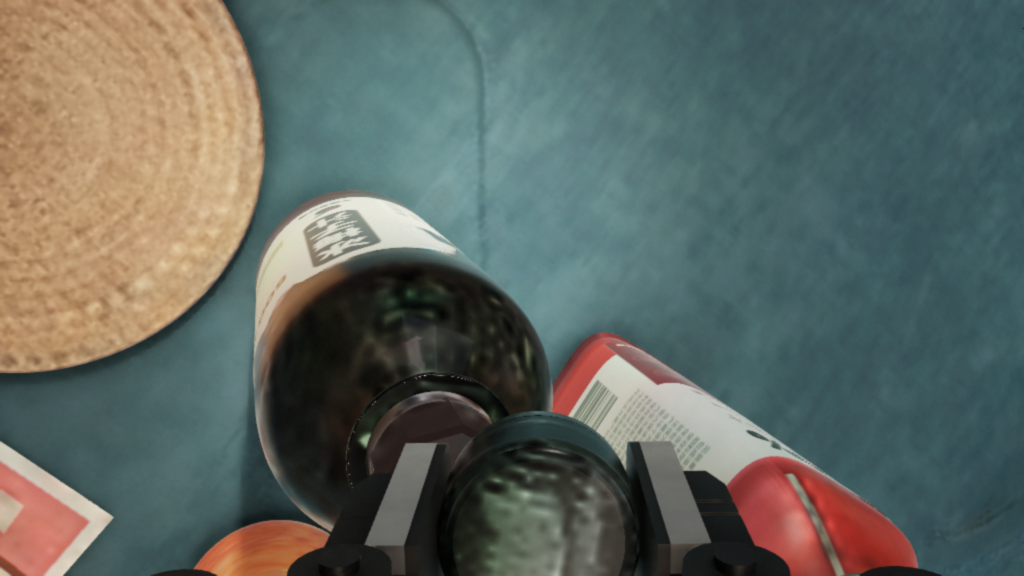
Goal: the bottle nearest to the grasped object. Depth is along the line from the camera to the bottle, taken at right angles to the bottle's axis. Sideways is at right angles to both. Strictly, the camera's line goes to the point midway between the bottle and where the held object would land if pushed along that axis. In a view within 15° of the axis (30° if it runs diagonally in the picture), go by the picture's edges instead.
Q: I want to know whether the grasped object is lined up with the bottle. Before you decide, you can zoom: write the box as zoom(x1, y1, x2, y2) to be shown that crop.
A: zoom(290, 116, 750, 576)
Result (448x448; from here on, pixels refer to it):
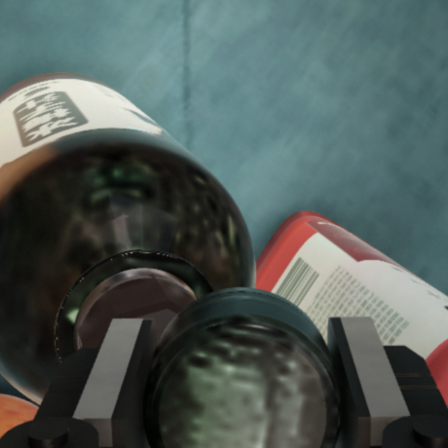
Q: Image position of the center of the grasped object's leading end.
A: [241, 374]
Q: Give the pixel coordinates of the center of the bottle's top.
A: [156, 367]
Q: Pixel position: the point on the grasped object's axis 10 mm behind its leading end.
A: [242, 395]
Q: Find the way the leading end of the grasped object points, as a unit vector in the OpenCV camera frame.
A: [0.02, -0.11, 0.99]
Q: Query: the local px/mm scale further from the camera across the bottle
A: 5.3
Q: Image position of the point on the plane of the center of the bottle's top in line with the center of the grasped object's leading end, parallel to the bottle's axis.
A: [224, 348]
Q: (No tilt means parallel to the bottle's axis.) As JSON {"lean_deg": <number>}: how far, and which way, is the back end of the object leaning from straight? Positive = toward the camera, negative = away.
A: {"lean_deg": 12}
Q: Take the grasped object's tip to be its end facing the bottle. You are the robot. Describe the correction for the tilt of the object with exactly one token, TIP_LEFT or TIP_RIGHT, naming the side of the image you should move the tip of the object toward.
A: TIP_LEFT
